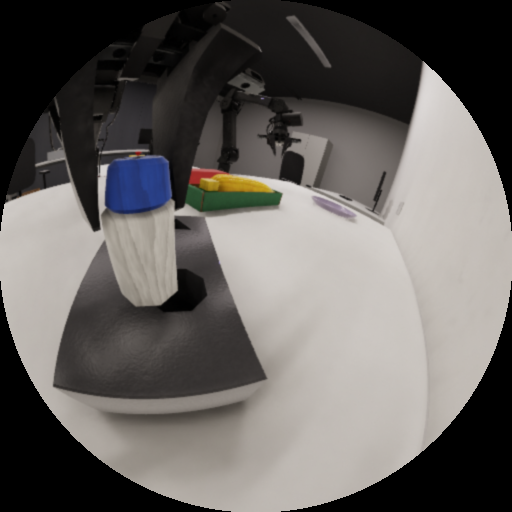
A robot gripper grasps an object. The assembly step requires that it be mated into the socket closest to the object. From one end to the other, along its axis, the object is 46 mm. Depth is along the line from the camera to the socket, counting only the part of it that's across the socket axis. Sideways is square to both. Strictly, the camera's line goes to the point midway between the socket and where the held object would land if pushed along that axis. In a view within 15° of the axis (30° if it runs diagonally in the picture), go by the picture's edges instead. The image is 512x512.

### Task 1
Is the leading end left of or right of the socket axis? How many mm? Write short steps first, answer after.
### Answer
Leading end at (150, 286), socket at (175, 287)
Gap along the axis ≈ 8.6 mm
Pushed straight in, it lands at (153, 301)
Its miss has a component of 24.2 px left
Scale that way ≈ 2.2 px/mm
Offset = 24.2 / 2.2 = 11.0 mm
Final answer: 11.0 mm left

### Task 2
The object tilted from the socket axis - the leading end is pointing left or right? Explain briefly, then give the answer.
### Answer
Leading end at (150, 286)
30 mm back along its center line: (138, 211)
If it were straight, that would be at (144, 211)
The difference has a component of 5.1 px left
At about 3.15 px/mm, that's 5.1 / 3.15 = 1.6 mm
Its tail end leans asin(1.6 / 30) = 3° that way, so its leading end points right
Final answer: Right

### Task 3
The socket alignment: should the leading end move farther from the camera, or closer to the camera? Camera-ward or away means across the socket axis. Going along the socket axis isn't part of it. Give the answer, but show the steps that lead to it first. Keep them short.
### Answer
Leading end at (150, 286), socket at (175, 287)
Gap along the axis ≈ 8.6 mm
Pushed straight in, it lands at (153, 301)
Its miss has a component of 11.4 px closer to the camera
Scale that way ≈ 1.65 px/mm
Offset = 11.4 / 1.65 = 6.9 mm
Final answer: Farther
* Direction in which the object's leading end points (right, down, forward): [-0.20, 0.82, 0.53]
